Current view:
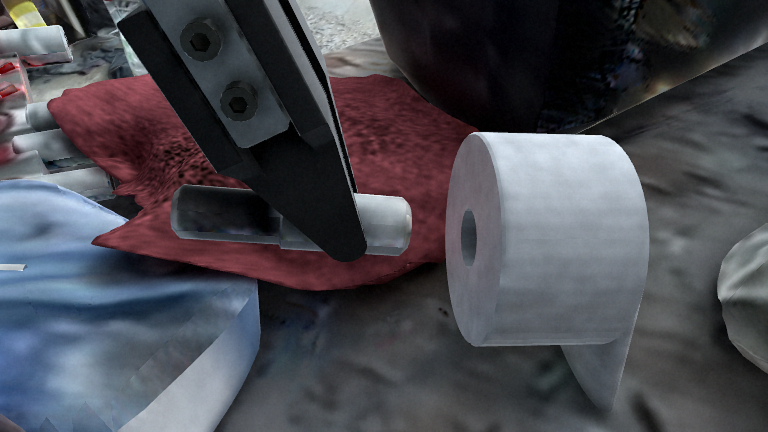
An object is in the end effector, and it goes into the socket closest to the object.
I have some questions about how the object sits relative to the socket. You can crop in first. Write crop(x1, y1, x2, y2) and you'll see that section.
crop(120, 42, 510, 432)
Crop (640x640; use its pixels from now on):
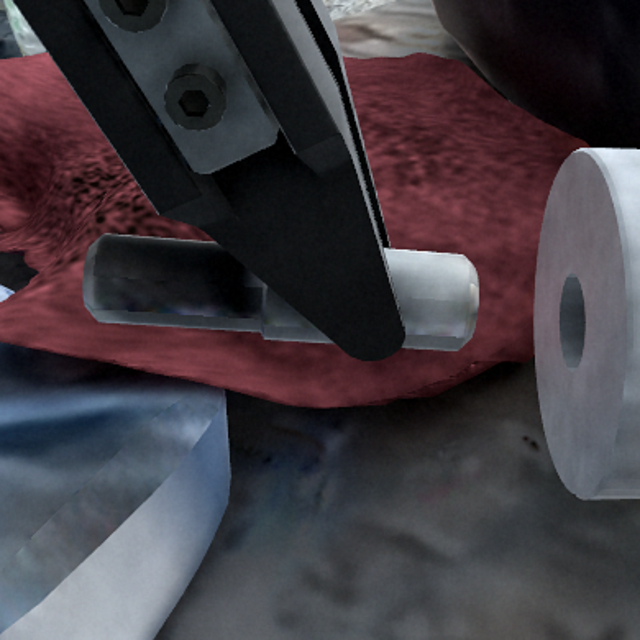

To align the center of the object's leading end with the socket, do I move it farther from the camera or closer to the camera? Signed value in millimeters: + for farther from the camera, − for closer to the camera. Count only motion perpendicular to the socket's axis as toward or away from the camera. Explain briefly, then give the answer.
Leading end at [470, 303], socket at [571, 322]
Gap along the axis ≈ 14.5 mm
Pushed straight in, it lands at [576, 304]
Its miss has a component of 4.4 px closer to the camera
Scale that way ≈ 1.95 px/mm
Offset = 4.4 / 1.95 = 2.3 mm
Answer: +2.3

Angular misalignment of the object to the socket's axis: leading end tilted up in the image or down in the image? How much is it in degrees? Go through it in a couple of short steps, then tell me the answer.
Leading end at [470, 303]
30 mm back along its center line: [242, 287]
If it were straight, that would be at [243, 302]
The difference has a component of 14.3 px up in the image
At about 7.72 px/mm, that's 14.3 / 7.72 = 1.9 mm
Its back end leans asin(1.9 / 30) = 4° that way, so its leading end points down in the image
Answer: Down, 4°
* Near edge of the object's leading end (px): [481, 303]
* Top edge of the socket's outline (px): [571, 272]
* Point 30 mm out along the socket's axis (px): [353, 321]
